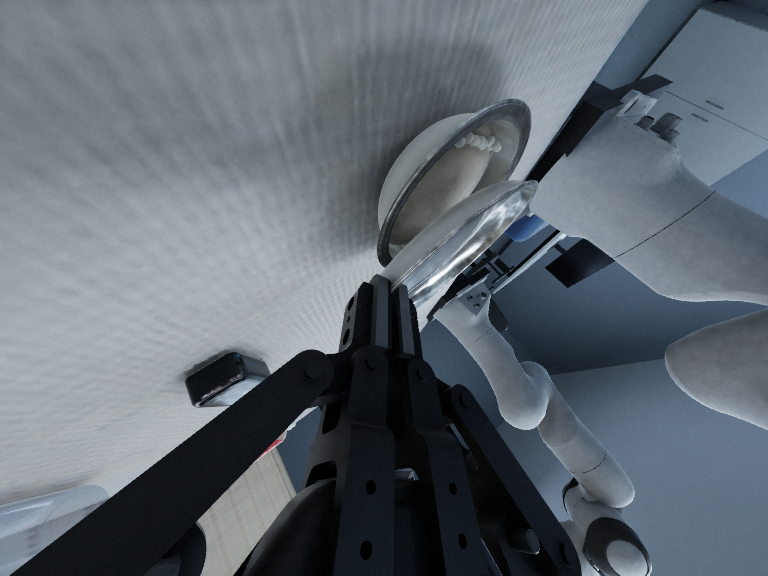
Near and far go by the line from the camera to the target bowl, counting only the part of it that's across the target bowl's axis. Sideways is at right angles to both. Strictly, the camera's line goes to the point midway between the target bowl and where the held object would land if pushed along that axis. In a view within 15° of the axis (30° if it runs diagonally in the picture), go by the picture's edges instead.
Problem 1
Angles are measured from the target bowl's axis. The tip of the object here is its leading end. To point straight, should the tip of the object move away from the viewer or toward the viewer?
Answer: away

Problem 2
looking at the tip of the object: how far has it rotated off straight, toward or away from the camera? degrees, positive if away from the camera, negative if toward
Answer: -4.8°

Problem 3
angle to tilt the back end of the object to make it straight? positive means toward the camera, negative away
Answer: +4.8°

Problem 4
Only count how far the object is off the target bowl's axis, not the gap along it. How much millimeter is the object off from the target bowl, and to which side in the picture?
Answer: 35.1 mm to the left

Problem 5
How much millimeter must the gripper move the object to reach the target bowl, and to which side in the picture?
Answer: 35.1 mm to the right
